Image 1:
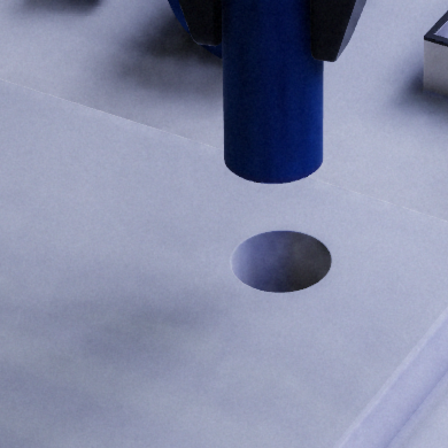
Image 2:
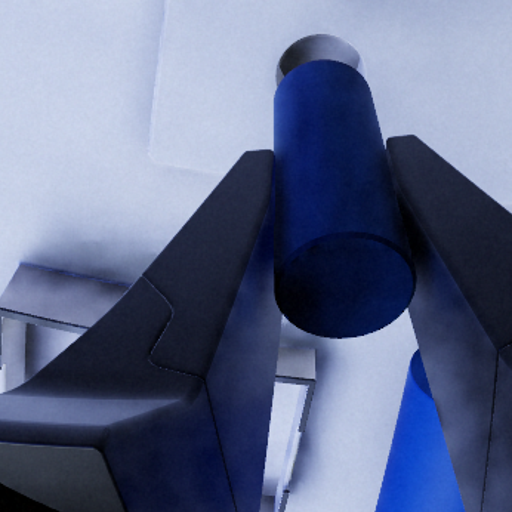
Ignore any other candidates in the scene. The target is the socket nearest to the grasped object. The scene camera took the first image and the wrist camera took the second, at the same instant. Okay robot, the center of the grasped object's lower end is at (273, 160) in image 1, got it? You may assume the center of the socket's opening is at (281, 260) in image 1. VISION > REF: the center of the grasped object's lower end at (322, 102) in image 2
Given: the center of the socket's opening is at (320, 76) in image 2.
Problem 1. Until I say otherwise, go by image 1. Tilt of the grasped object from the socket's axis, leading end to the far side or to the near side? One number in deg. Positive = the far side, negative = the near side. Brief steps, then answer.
If it were straight, the grasped object would be seen about 54° from end-on
It's seen about 60° from end-on
Its rear end leans 60 - 54 = 6° to the far side, so its leading end points to the near side
Final answer: -6
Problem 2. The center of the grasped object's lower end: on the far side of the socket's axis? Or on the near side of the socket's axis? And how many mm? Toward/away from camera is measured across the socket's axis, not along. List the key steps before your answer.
Image 1: leading end at (273, 160), socket at (281, 260)
Image 2: leading end at (322, 102), socket at (320, 76)
Let g be the gap along the axis, d the offset away from image 1's camera, and s the offset to the right in image 1
s ≈ -0.8 mm
In image 1 it looks 16.3 mm out along the axis: 0.79 g + 0.62 d = 16.3
In image 2 it looks 4.4 mm out along the axis: 0.32 g + 0.91 d + 0.27 s = 4.4
Solving: g = 23.0 mm, d = -3.0 mm
Final answer: 3.0 mm to the near side
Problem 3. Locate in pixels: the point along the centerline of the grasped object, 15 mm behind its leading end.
(273, 79)
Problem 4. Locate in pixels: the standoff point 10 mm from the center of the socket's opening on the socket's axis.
(279, 213)
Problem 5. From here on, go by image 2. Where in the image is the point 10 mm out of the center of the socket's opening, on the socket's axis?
(322, 94)
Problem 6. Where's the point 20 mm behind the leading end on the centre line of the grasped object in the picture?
(330, 164)
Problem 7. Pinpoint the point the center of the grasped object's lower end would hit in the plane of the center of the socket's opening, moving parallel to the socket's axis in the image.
(318, 61)
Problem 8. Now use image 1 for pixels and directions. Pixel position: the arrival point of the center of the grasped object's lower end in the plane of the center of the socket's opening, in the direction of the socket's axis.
(276, 271)
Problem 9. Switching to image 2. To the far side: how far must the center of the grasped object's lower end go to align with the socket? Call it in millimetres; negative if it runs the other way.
3.1
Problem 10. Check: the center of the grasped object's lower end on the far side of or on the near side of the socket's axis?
near side
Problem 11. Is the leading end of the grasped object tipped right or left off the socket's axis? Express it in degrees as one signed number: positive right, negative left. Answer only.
-1
